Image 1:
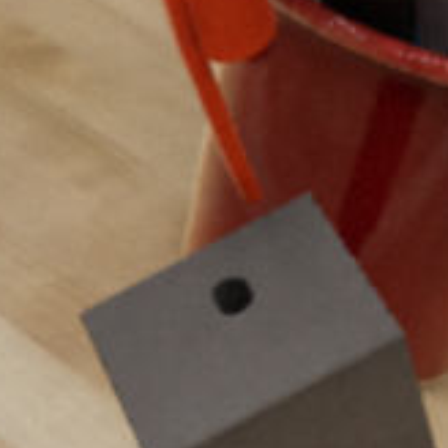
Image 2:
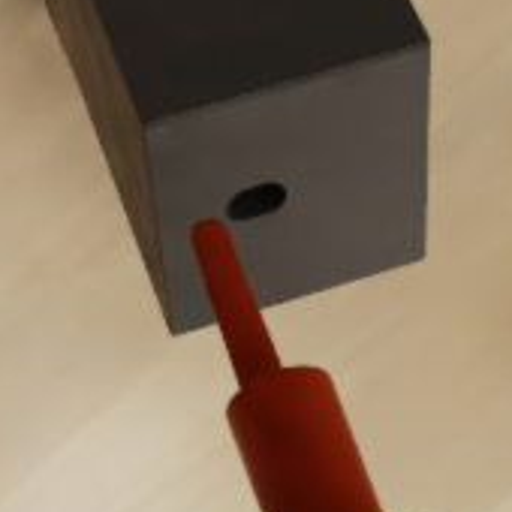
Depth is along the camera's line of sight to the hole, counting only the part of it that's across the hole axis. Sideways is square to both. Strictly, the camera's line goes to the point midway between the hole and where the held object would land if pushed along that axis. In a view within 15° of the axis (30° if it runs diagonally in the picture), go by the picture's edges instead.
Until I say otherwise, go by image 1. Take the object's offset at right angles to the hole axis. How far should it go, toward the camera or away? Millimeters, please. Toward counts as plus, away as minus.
+8 mm

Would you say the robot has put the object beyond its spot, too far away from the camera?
Yes

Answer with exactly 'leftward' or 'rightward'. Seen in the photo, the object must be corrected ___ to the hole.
leftward

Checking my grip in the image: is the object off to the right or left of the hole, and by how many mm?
Right, 8 mm

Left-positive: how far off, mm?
-8 mm
